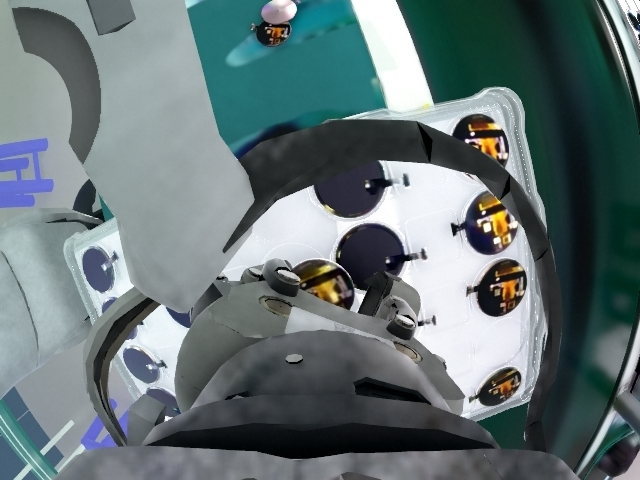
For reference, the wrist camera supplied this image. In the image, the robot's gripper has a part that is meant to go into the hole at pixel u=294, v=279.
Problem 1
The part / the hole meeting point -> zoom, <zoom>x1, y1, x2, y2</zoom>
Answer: <zoom>170, 170, 410, 410</zoom>
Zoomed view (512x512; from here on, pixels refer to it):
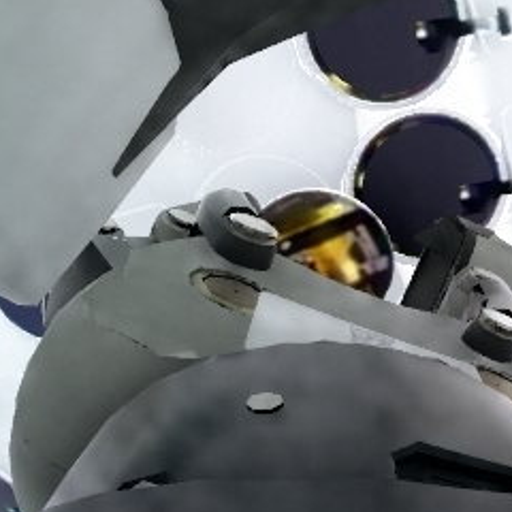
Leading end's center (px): (317, 260)
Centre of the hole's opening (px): (265, 232)
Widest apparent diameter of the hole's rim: 156 px
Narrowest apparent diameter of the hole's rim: 143 px
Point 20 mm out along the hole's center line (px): (254, 256)
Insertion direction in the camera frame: [0.08, -0.21, 0.97]
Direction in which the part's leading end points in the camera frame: [0.11, -0.23, 0.97]
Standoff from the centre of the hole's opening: 9.3 mm
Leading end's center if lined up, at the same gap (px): (260, 243)
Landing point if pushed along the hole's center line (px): (319, 249)
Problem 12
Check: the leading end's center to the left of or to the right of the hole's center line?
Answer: Right
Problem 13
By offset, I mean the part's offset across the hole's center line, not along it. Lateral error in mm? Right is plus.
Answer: 17.5 mm
